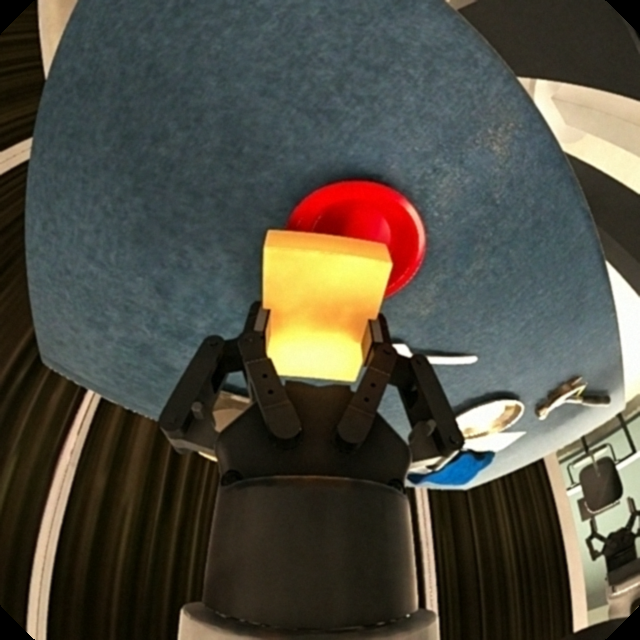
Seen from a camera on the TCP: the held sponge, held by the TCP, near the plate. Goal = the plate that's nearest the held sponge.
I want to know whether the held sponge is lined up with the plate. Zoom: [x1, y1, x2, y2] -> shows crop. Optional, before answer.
[180, 140, 480, 440]
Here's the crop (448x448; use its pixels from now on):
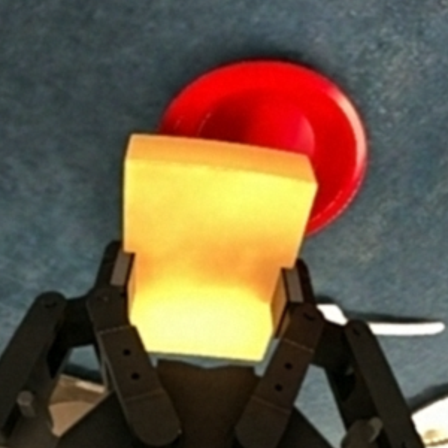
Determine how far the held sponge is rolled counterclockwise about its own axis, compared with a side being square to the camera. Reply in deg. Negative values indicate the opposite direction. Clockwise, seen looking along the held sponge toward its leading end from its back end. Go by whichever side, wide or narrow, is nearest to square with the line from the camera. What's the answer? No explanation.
-5
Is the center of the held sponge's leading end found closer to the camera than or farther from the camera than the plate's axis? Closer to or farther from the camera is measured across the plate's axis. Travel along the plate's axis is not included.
farther
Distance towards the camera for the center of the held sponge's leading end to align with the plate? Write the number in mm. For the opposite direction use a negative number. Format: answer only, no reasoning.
+27.4
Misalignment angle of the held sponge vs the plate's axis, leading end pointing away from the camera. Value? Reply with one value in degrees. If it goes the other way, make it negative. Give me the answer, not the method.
+4
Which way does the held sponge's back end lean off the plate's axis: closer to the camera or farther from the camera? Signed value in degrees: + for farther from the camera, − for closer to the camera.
-4
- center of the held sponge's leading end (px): (207, 245)
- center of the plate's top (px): (262, 164)
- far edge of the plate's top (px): (262, 246)
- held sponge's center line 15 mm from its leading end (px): (206, 266)
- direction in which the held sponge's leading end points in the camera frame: [0.02, -0.65, 0.76]
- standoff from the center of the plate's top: 21.7 mm
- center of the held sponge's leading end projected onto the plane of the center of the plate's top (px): (208, 215)
